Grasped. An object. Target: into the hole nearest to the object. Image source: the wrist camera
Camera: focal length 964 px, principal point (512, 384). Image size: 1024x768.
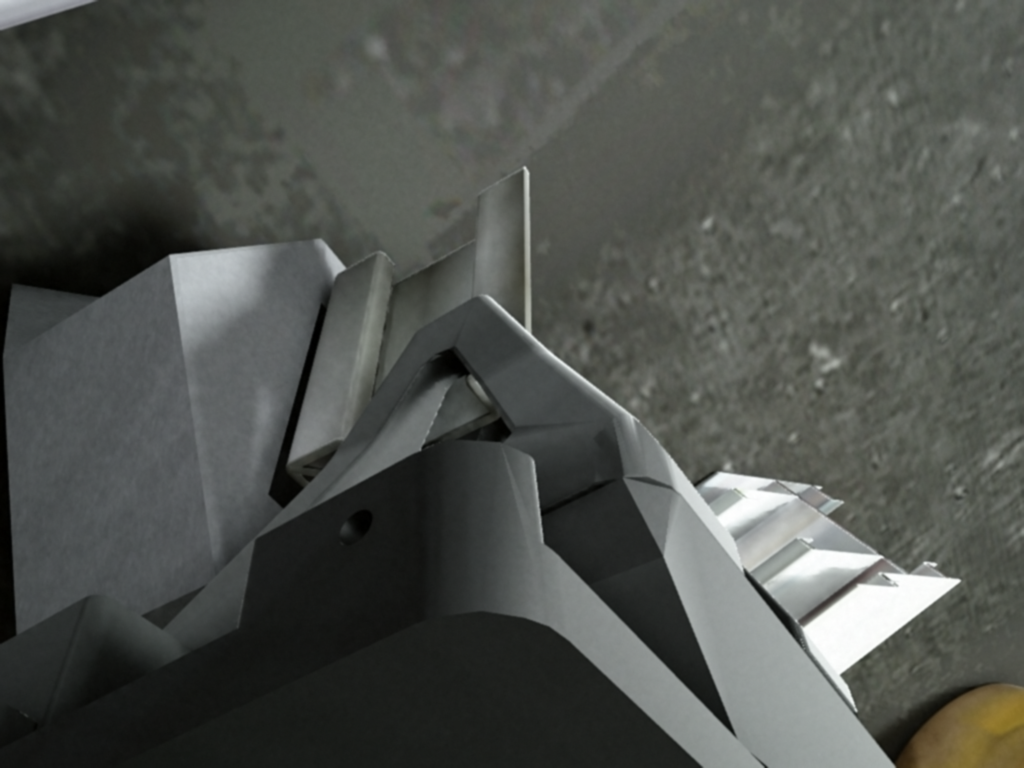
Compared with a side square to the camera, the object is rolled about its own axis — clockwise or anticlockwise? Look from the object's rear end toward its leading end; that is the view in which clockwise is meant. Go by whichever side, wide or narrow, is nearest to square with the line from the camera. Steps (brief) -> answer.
Across its leading end, its midline runs from (309, 361) to (454, 507)
Square to the camera, that would run from (335, 332) to (438, 545)
So it's rolled about 35° anticlockwise
=> anticlockwise
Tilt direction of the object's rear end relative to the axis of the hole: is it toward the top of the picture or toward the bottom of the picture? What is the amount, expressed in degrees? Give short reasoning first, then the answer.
Leading end at (386, 439)
30 mm back along its center line: (511, 379)
If it were straight, that would be at (512, 377)
The difference has a component of 1.0 px toward the bottom of the picture
At about 5.17 px/mm, that's 1.0 / 5.17 = 0.2 mm
Its rear end leans asin(0.2 / 30) = 0° that way
=> 0 degrees
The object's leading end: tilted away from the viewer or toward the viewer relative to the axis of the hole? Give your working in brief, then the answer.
Leading end at (386, 439)
30 mm back along its center line: (511, 379)
If it were straight, that would be at (512, 377)
The difference has a component of 1.9 px toward the viewer
At about 1.61 px/mm, that's 1.9 / 1.61 = 1.2 mm
Its rear end leans asin(1.2 / 30) = 2° that way, so its leading end points away from the viewer
=> away
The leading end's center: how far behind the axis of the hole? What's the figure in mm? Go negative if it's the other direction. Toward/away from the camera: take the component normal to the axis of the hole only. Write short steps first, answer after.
Leading end at (386, 439), hole at (375, 468)
Gap along the axis ≈ 2.9 mm
Pushed straight in, it lands at (375, 444)
Its miss has a component of 9.7 px away from the viewer
Scale that way ≈ 2.3 px/mm
Offset = 9.7 / 2.3 = 4.2 mm
=> 4.2
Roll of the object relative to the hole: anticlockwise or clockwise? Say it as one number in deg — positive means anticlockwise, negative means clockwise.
2
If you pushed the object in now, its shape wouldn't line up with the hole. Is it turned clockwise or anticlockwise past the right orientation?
It's turned anticlockwise past it.
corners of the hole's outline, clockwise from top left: (321, 302), (450, 450), (436, 652), (268, 494)
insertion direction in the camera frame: [-0.85, 0.42, 0.31]
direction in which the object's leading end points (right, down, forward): [-0.84, 0.41, 0.35]
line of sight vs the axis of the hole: 62 degrees
